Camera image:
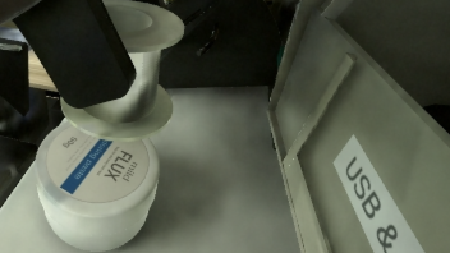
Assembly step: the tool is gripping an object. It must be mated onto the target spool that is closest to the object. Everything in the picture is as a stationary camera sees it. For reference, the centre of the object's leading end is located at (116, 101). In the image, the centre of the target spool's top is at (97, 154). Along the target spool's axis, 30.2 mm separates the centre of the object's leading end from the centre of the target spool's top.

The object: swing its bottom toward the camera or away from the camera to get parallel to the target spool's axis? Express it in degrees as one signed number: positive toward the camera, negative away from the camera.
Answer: 0
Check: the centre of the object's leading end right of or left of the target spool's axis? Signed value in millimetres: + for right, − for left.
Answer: 7.7
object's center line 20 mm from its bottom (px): (118, 54)
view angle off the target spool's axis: 44 degrees
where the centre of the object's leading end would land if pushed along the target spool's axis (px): (114, 156)
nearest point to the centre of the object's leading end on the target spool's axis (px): (96, 99)
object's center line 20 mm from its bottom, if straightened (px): (117, 54)
